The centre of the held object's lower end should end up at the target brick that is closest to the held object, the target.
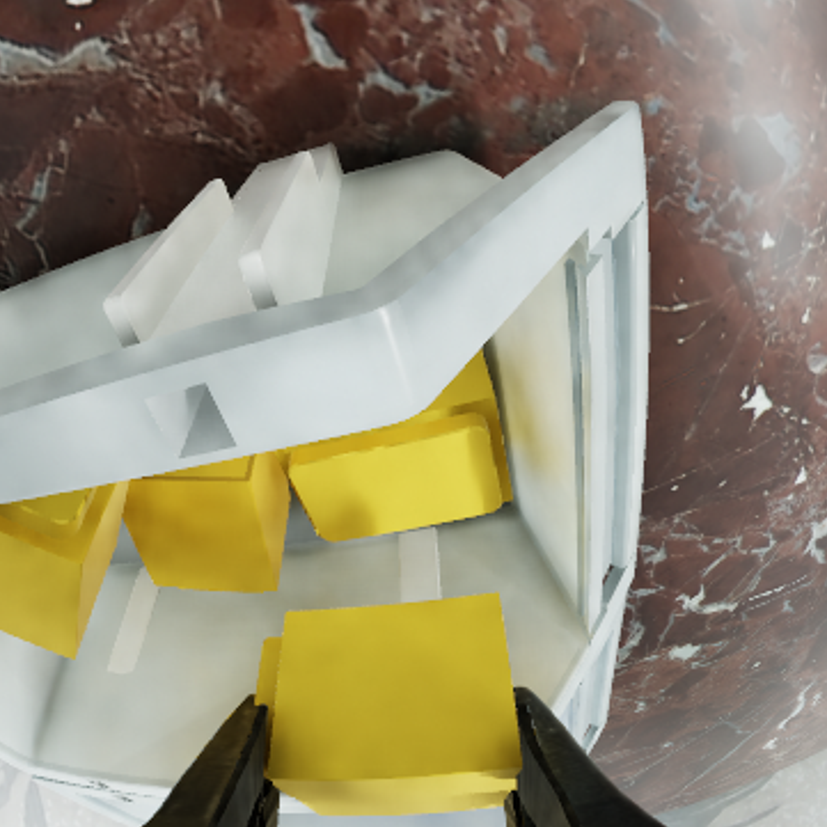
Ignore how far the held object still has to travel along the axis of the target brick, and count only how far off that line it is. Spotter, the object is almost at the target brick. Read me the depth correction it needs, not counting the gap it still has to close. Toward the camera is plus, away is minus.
+13.0 mm
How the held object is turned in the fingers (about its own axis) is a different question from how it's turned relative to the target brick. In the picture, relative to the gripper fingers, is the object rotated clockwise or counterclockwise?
It's rotated counterclockwise.
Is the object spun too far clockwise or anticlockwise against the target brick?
clockwise
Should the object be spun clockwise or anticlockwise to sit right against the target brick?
anticlockwise
